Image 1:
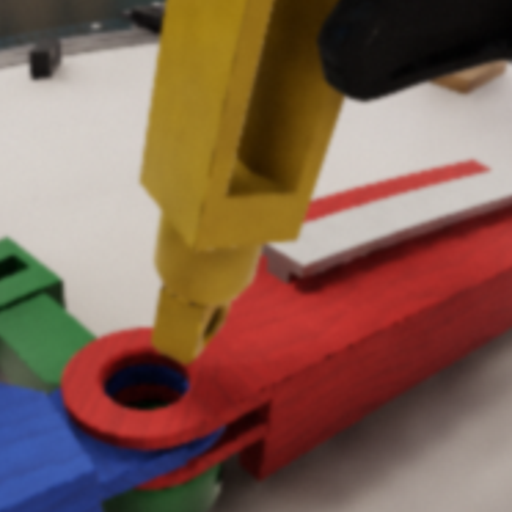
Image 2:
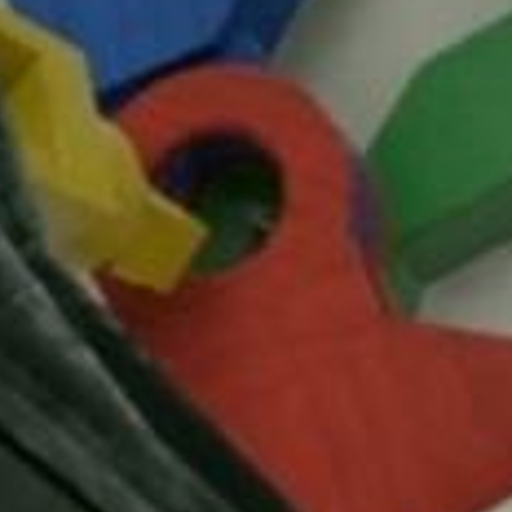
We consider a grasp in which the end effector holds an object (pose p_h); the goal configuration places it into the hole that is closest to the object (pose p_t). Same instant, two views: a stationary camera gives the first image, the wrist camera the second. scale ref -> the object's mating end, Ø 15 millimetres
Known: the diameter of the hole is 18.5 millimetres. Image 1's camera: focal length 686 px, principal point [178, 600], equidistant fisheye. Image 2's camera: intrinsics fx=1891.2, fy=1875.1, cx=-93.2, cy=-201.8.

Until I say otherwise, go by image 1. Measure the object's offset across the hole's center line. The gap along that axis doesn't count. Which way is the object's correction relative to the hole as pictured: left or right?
Left
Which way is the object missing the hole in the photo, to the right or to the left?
It's missing it to the right.
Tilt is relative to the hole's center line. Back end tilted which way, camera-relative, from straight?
Toward the camera.
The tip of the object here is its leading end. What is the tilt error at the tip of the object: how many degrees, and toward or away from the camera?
4° away from the camera
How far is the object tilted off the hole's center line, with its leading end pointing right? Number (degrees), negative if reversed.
-7
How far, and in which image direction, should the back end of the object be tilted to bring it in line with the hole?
7° to the left
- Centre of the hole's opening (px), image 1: [146, 377]
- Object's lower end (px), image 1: [186, 342]
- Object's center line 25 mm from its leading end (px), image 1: [209, 239]
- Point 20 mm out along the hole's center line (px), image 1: [144, 299]
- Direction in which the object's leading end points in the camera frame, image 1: [-0.15, 0.44, 0.89]
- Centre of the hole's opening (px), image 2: [208, 197]
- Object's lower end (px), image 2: [152, 232]
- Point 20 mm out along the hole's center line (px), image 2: [146, 137]
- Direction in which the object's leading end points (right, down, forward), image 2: [0.56, 0.38, 0.73]
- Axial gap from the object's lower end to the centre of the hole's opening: 10 mm
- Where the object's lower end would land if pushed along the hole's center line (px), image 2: [185, 260]
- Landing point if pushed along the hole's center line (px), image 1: [185, 381]
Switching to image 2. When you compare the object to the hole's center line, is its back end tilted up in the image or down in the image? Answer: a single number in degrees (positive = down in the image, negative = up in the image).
+6
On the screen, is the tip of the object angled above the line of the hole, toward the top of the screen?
Yes
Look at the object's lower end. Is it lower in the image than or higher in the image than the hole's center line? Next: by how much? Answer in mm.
7 mm lower
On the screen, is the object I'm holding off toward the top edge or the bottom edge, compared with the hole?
bottom
